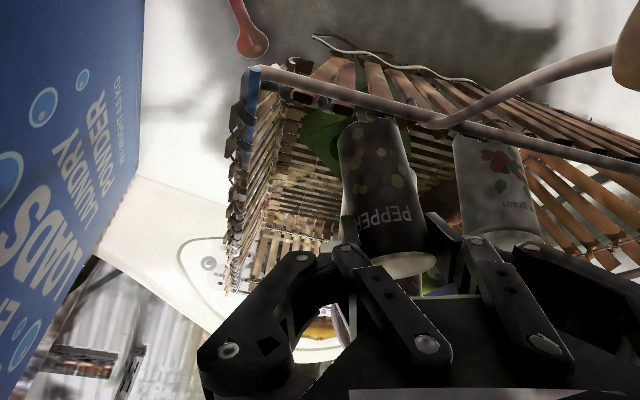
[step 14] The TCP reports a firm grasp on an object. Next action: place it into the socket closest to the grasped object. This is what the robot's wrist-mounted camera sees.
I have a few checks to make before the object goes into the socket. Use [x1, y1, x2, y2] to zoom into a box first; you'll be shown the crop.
[170, 20, 500, 350]
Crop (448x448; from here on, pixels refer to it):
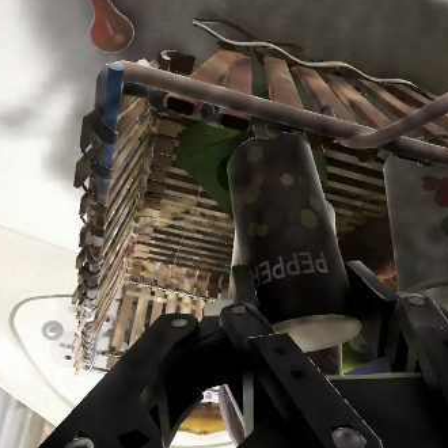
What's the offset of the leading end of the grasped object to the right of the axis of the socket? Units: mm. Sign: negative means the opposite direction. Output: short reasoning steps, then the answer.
Leading end at (268, 160), socket at (254, 175)
Gap along the axis ≈ 9.1 mm
Pushed straight in, it lands at (268, 147)
Its miss has a component of 12.9 px right
Scale that way ≈ 1.91 px/mm
Offset = 12.9 / 1.91 = 6.8 mm
Answer: 6.8
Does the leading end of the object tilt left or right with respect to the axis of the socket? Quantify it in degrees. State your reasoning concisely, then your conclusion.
Leading end at (268, 160)
50 mm back along its center line: (287, 248)
If it were straight, that would be at (263, 246)
The difference has a component of 24.5 px right
At about 2.37 px/mm, that's 24.5 / 2.37 = 10.3 mm
Its tail end leans asin(10.3 / 50) = 12° that way, so its leading end points left
Answer: left, 12°
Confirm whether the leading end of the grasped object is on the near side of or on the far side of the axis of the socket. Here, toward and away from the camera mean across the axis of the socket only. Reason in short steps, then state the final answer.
Leading end at (268, 160), socket at (254, 175)
Gap along the axis ≈ 9.1 mm
Pushed straight in, it lands at (268, 147)
Its miss has a component of 29.1 px to the near side
Scale that way ≈ 1.34 px/mm
Offset = 29.1 / 1.34 = 21.7 mm
Answer: near side
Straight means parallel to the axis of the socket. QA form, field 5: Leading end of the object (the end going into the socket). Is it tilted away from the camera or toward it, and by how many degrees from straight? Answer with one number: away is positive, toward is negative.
-3°
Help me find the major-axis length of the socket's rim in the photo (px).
77 px
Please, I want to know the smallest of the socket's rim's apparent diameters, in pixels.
51 px
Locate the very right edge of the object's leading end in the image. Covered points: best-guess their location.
(309, 155)
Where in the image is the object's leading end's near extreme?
(271, 129)
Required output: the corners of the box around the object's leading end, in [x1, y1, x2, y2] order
[227, 129, 309, 185]
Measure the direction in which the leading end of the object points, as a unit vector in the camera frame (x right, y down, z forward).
[-0.09, -0.86, 0.50]
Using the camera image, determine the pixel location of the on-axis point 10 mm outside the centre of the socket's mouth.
(252, 189)
